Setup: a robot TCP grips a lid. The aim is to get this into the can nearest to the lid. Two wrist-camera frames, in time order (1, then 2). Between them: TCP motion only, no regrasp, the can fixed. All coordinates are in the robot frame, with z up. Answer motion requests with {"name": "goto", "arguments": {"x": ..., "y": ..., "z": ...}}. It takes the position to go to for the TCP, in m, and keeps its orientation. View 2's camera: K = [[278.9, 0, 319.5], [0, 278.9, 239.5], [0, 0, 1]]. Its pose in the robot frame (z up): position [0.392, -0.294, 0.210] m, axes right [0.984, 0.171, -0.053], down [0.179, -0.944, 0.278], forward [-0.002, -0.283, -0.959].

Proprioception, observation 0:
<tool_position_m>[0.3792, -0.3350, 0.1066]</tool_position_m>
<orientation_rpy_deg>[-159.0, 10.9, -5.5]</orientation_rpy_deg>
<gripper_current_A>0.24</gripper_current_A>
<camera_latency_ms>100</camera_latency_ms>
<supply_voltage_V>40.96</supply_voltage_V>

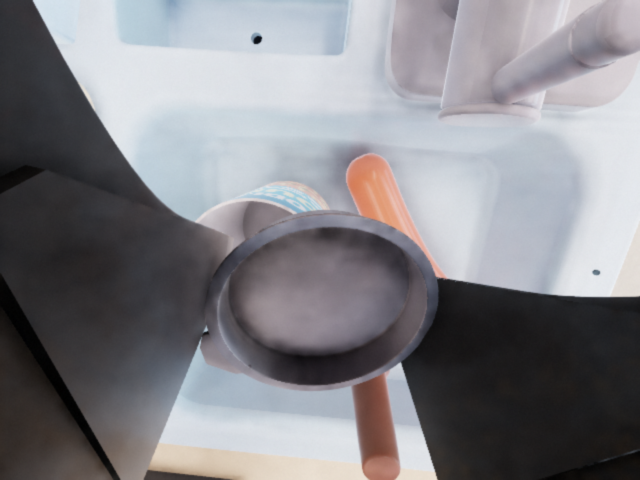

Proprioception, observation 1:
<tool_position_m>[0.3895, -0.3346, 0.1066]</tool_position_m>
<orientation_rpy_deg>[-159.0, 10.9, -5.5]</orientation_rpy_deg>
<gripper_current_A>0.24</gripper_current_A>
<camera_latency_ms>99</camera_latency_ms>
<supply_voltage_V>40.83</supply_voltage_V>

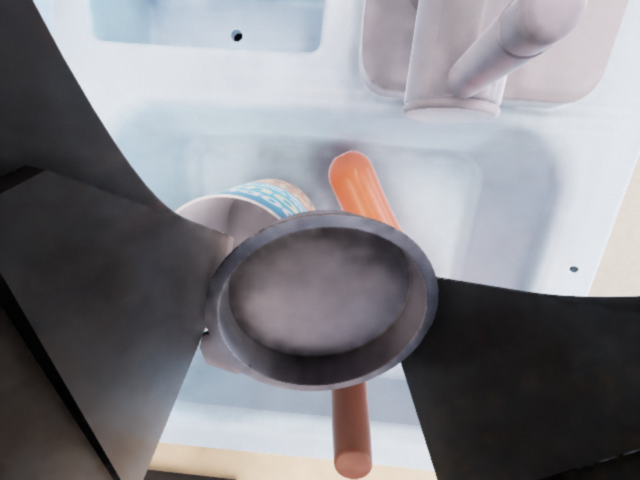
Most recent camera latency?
99 ms
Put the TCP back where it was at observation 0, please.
{"name": "goto", "arguments": {"x": 0.3792, "y": -0.3350, "z": 0.1066}}
